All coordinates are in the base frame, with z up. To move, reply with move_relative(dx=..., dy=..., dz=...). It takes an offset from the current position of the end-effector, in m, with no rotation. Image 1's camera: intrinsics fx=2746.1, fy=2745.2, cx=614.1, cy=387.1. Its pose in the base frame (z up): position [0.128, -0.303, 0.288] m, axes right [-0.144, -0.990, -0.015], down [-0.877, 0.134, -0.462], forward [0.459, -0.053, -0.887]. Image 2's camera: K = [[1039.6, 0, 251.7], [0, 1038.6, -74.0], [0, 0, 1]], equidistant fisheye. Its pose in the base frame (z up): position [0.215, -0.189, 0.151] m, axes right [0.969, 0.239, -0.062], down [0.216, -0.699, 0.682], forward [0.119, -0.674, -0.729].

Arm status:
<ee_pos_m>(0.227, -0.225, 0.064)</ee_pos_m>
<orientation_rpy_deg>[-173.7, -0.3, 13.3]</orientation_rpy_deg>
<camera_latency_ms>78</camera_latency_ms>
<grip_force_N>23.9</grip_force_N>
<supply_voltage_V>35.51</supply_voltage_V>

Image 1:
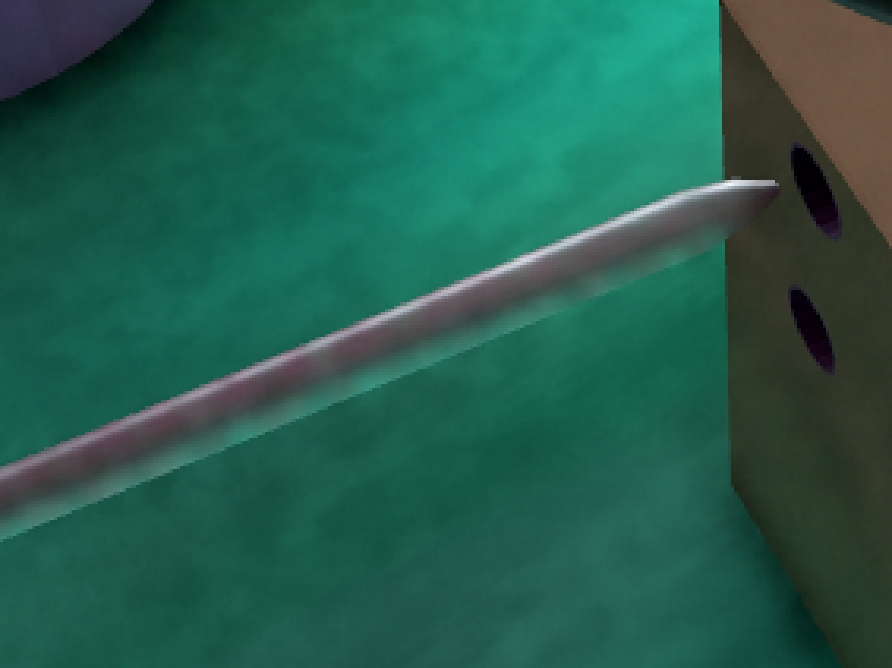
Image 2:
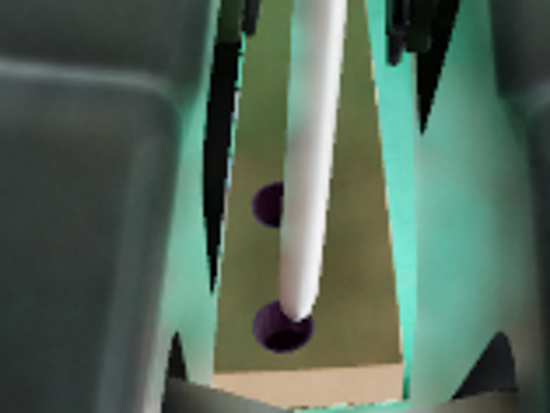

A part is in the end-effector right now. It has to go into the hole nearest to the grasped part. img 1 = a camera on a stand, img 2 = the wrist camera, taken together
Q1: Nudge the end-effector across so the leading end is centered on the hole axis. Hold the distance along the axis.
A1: move_relative(dx=-0.002, dy=-0.001, dz=0.000)
